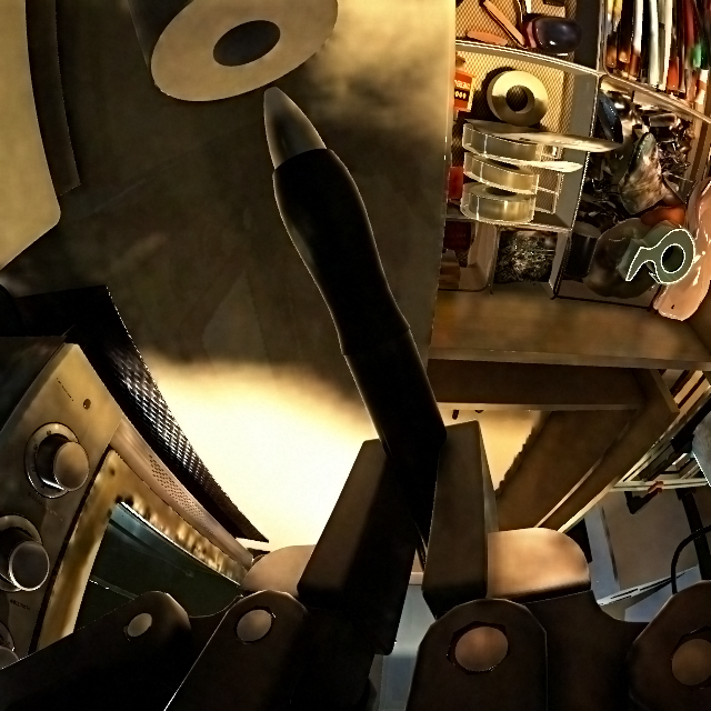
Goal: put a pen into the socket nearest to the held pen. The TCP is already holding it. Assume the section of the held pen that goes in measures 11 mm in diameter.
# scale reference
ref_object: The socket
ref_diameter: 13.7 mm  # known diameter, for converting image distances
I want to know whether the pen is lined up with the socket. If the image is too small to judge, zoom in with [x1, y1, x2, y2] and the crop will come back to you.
[30, 0, 440, 410]
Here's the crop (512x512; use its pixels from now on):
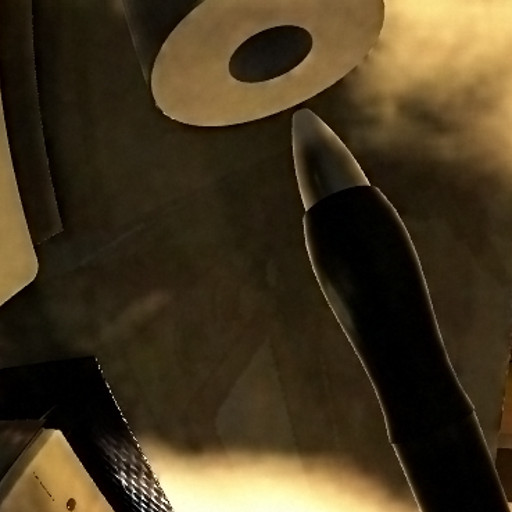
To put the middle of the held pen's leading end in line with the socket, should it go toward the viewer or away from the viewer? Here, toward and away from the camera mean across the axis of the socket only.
Away
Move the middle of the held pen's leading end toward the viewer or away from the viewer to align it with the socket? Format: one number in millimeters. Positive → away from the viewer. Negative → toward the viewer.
2.2
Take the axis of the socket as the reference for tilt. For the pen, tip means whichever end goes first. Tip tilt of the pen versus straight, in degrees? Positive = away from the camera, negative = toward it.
+3.2°
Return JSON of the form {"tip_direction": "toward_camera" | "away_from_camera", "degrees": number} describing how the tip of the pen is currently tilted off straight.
{"tip_direction": "away_from_camera", "degrees": 3.2}
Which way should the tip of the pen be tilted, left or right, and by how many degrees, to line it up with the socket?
Left, 2.1 degrees
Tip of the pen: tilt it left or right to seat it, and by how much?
Left by 2.1°
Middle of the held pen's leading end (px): x=300, y=112
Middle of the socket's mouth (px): x=271, y=55
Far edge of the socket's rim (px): x=281, y=75
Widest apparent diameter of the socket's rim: 90 px
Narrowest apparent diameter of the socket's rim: 48 px
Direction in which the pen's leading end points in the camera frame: [-0.37, -0.91, -0.20]
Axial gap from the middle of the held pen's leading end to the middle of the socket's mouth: 14.4 mm
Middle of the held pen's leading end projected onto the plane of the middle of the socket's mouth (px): x=268, y=47
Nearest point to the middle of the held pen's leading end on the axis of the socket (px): x=302, y=119
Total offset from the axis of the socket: 2.2 mm
